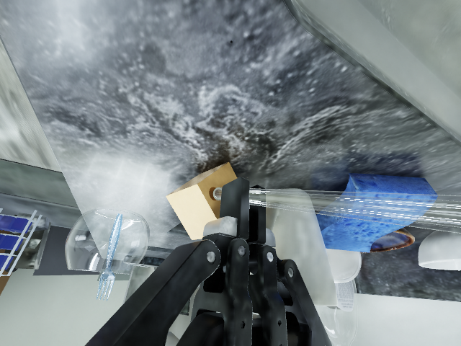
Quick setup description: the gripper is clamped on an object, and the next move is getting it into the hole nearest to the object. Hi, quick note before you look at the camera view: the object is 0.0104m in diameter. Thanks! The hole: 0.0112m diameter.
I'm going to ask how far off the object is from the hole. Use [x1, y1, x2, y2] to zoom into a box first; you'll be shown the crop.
[180, 140, 280, 240]
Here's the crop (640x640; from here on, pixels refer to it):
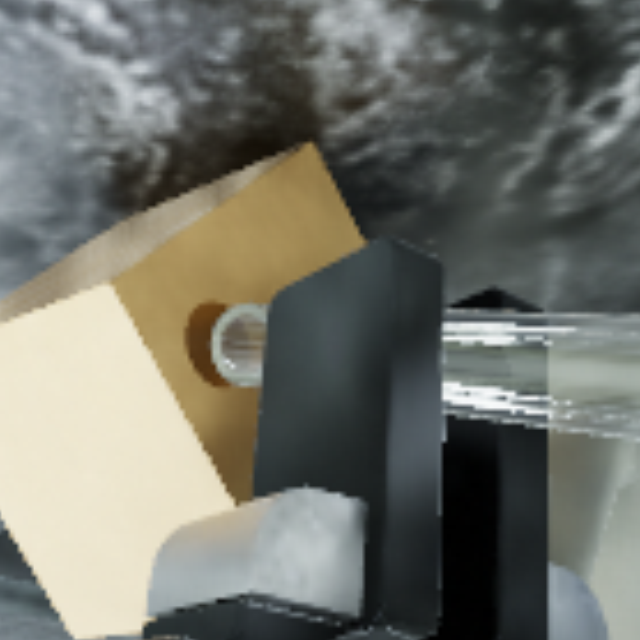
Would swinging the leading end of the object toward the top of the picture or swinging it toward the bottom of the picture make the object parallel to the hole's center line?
Down
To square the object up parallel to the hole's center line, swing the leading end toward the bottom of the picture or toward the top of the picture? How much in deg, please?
Down, 11.1°
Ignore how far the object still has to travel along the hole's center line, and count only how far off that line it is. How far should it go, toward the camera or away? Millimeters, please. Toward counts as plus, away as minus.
+2.5 mm
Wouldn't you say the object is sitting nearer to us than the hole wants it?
No
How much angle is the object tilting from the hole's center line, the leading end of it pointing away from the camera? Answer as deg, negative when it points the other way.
17.1
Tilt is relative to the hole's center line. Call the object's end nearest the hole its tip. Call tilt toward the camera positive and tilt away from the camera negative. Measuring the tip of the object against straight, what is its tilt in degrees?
-17.1°
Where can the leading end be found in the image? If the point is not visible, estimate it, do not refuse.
(245, 344)
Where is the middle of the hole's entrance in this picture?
(218, 344)
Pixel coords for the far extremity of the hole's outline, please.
(248, 335)
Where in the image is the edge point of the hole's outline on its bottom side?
(231, 387)
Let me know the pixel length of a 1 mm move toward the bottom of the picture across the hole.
8.0
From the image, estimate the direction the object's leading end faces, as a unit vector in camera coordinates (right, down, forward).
[-0.56, 0.04, 0.82]
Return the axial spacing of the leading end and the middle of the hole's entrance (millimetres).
2.0 mm
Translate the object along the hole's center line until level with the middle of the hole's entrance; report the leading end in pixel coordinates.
(234, 347)
